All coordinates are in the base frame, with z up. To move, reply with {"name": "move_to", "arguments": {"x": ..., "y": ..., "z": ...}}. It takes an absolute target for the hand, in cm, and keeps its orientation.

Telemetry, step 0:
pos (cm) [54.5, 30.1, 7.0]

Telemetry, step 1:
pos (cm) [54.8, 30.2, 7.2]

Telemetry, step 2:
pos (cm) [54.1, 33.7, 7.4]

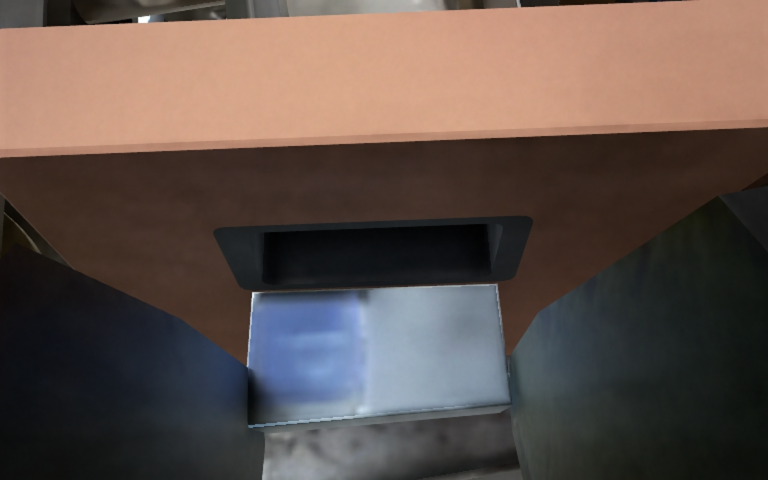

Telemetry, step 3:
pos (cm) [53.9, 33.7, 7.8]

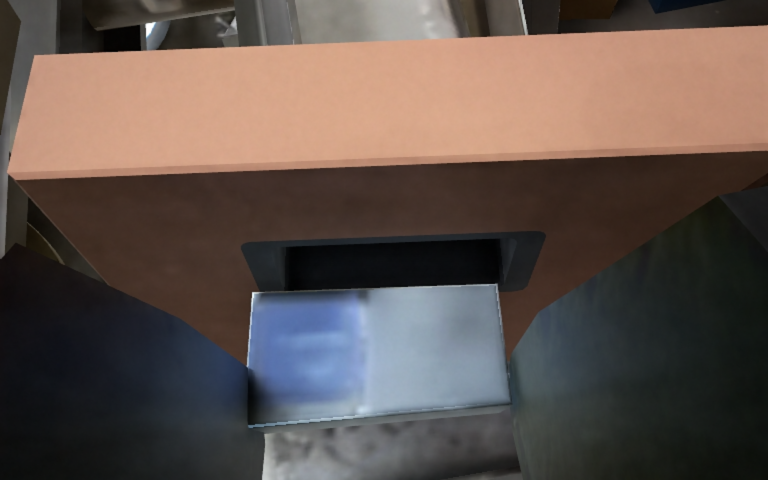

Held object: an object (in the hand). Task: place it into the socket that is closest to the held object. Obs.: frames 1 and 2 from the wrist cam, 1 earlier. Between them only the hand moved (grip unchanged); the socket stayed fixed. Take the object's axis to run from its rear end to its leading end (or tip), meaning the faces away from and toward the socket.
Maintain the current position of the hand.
{"name": "move_to", "arguments": {"x": 53.9, "y": 33.7, "z": 7.8}}
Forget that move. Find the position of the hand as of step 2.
[54.1, 33.7, 7.4]
